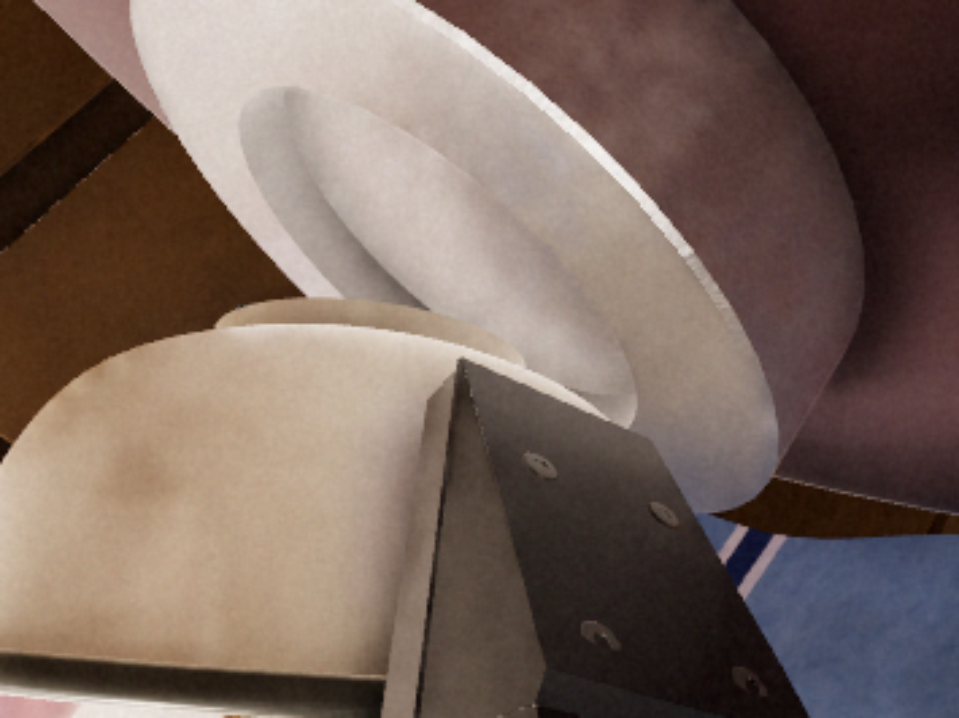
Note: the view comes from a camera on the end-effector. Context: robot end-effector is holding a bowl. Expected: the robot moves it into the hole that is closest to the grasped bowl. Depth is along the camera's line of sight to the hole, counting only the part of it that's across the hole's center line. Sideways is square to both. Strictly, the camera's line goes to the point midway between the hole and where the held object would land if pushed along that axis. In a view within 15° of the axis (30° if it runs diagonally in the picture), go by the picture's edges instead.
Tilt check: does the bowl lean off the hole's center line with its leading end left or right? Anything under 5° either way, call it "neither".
left

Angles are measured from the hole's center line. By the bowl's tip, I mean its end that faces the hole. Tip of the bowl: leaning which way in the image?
Left

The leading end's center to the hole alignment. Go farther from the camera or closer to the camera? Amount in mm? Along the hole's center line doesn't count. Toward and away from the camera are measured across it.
closer, 1.7 mm

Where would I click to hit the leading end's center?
(373, 358)

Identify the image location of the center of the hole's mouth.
(429, 288)

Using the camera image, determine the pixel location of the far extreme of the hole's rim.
(387, 337)

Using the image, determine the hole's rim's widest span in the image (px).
502 px

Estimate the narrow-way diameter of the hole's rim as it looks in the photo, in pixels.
176 px

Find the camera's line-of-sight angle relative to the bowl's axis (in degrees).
72°

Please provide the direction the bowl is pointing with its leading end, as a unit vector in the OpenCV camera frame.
[0.06, -0.94, 0.34]

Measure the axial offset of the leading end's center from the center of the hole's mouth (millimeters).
15.4 mm

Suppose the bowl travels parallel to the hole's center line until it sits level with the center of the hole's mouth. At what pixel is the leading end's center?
(429, 292)

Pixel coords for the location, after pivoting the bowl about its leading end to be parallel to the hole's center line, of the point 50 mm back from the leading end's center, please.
(156, 612)
